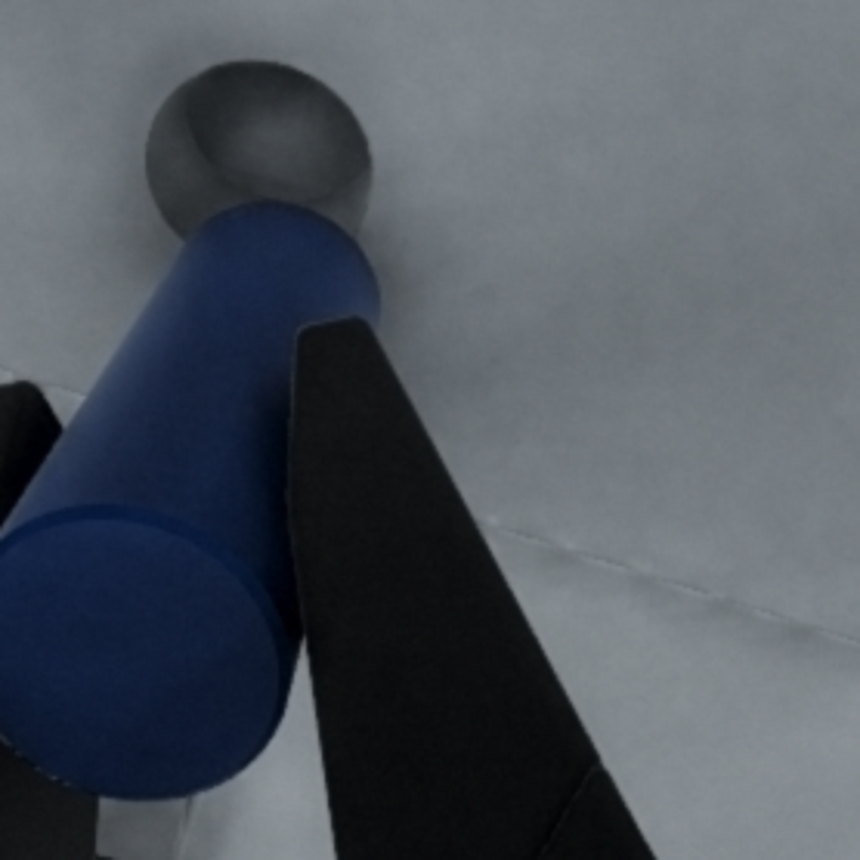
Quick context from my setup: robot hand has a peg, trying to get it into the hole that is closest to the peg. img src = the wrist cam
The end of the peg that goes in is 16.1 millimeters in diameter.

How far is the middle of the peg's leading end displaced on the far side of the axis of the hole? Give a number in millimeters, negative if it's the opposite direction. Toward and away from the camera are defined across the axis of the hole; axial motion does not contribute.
8.3
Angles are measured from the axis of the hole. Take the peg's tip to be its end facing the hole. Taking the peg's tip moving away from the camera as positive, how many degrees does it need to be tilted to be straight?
-6.9°
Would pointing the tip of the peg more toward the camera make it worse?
No
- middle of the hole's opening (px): x=257, y=170
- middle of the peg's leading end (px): x=274, y=302
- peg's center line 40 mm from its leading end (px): x=166, y=563
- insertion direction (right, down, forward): [0.15, -0.43, 0.89]
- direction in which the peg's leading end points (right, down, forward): [0.14, -0.32, 0.94]
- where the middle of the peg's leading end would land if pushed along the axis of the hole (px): x=280, y=285
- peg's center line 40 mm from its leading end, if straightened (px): x=156, y=640
